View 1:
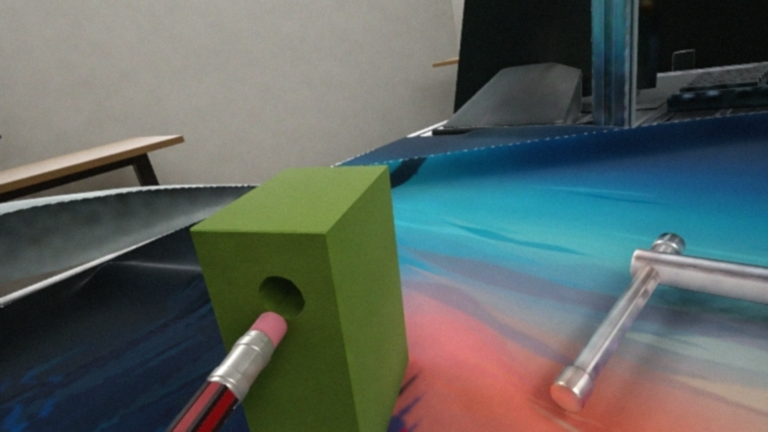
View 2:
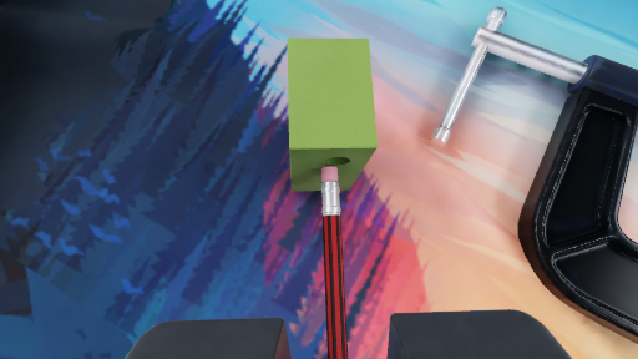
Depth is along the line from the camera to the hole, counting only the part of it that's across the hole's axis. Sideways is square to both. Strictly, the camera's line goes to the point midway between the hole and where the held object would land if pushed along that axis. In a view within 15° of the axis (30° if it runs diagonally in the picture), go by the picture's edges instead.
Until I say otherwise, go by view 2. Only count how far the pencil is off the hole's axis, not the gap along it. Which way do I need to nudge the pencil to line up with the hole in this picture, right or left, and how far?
Right, 3.5 mm
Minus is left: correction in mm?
3.5 mm
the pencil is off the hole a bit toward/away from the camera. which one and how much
away, 6.1 mm
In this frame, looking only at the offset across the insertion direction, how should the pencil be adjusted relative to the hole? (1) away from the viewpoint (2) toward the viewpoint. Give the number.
2
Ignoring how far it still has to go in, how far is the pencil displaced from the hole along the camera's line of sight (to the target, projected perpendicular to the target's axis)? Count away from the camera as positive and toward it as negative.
+6.1 mm
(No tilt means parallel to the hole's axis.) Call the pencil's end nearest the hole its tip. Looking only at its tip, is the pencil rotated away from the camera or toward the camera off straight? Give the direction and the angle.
Toward the camera, 3°
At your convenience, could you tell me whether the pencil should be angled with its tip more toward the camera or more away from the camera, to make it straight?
Away
